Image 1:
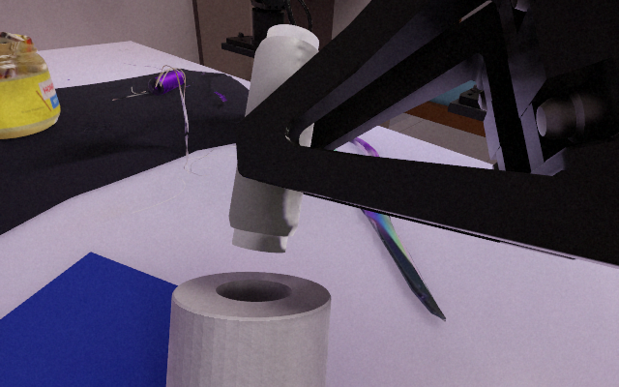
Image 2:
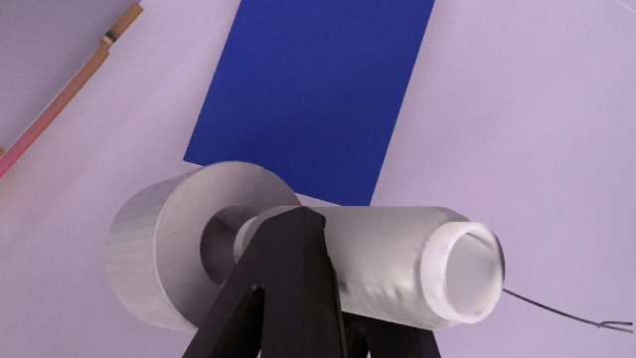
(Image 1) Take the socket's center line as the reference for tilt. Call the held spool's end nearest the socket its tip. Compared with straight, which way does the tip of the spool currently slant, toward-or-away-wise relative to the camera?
Toward the camera
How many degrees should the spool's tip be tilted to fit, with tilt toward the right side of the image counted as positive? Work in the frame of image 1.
6°
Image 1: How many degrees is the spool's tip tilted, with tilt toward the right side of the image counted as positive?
-6°
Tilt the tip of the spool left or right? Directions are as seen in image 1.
Right
